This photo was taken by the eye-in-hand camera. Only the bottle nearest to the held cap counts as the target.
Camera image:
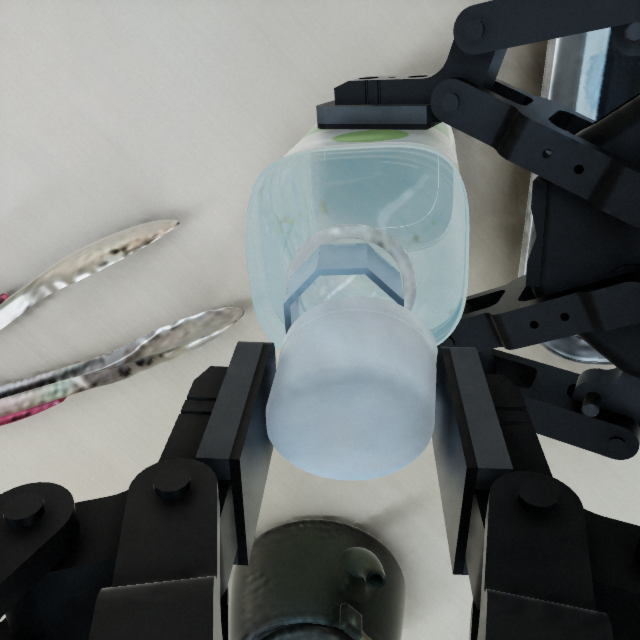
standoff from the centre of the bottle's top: 7.8 mm
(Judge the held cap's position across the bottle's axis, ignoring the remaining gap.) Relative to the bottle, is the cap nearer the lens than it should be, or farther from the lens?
Farther
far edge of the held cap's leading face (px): (357, 410)
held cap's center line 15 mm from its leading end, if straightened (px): (358, 394)
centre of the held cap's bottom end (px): (359, 356)
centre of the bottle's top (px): (344, 324)
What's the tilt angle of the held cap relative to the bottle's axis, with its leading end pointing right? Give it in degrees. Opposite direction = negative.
0
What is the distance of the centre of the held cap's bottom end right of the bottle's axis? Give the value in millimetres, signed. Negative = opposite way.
3.1
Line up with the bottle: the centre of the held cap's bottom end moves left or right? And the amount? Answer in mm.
3.1 mm left
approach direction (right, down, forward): [0.05, -0.41, 0.91]
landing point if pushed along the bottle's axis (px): (359, 340)
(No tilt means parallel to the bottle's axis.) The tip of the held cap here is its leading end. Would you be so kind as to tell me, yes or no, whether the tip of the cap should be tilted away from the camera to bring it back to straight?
Yes
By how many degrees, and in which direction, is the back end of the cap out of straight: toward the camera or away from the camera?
15°, away from the camera
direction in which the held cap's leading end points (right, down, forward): [0.06, -0.64, 0.77]
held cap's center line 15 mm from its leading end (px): (357, 410)
